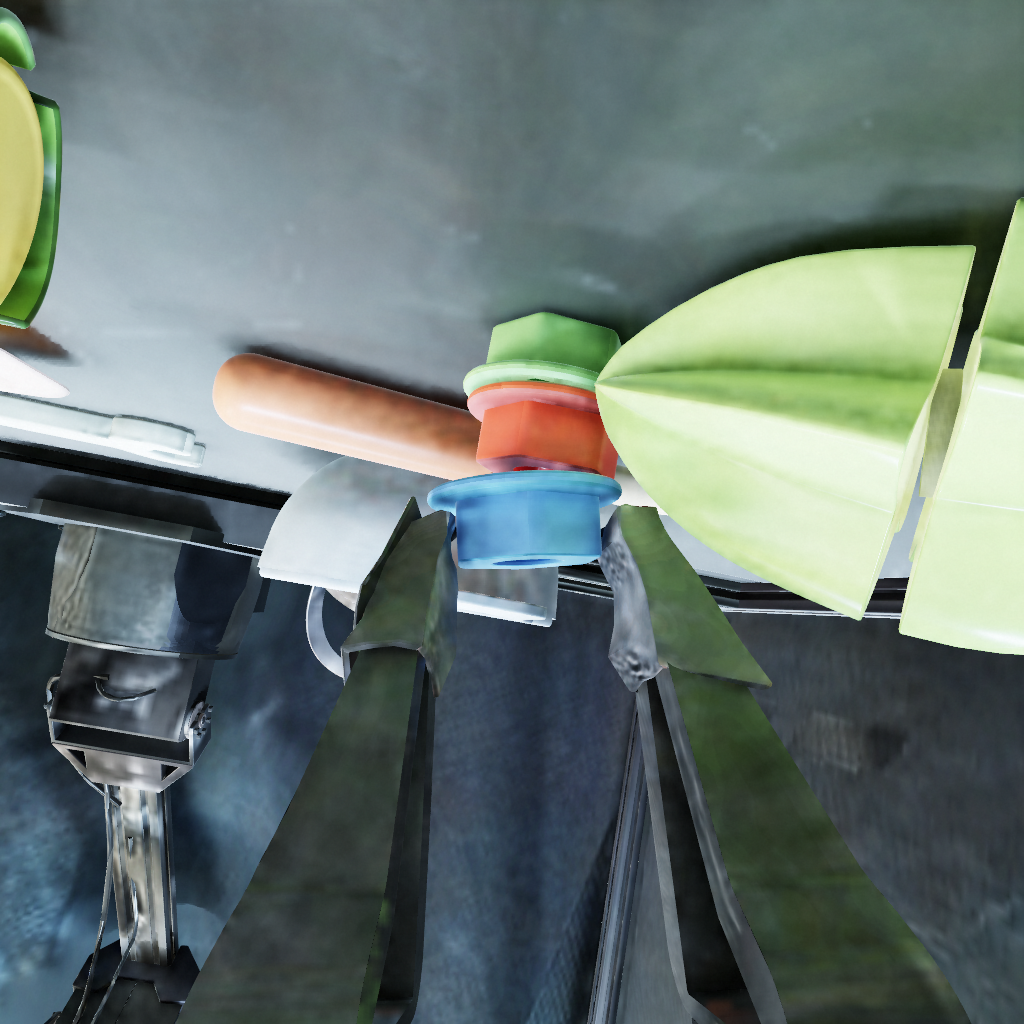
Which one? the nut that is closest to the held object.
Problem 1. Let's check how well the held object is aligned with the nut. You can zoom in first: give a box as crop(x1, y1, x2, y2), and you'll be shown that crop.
crop(380, 340, 690, 650)
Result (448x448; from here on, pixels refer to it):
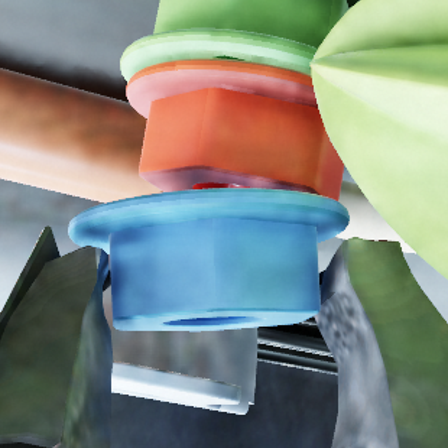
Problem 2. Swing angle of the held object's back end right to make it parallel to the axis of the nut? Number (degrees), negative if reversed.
-12
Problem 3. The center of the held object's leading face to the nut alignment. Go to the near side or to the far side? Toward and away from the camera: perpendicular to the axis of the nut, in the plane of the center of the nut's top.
Far side
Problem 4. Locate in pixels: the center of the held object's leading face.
(208, 216)
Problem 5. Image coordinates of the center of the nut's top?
(238, 196)
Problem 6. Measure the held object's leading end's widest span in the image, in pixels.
281 px
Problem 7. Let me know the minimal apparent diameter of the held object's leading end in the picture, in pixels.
55 px
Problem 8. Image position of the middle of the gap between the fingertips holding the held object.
(211, 238)
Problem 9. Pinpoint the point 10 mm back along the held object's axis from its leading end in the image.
(211, 297)
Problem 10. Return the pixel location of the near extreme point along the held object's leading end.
(211, 185)
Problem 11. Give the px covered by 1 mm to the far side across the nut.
1.6
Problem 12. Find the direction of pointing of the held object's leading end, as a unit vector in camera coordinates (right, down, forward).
[-0.04, -0.99, 0.16]
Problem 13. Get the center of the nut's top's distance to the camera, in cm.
13.3 cm
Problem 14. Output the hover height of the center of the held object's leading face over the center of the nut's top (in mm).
5.2 mm
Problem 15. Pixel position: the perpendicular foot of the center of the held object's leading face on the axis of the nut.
(232, 234)
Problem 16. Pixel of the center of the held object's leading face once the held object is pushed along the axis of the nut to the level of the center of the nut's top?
(215, 176)
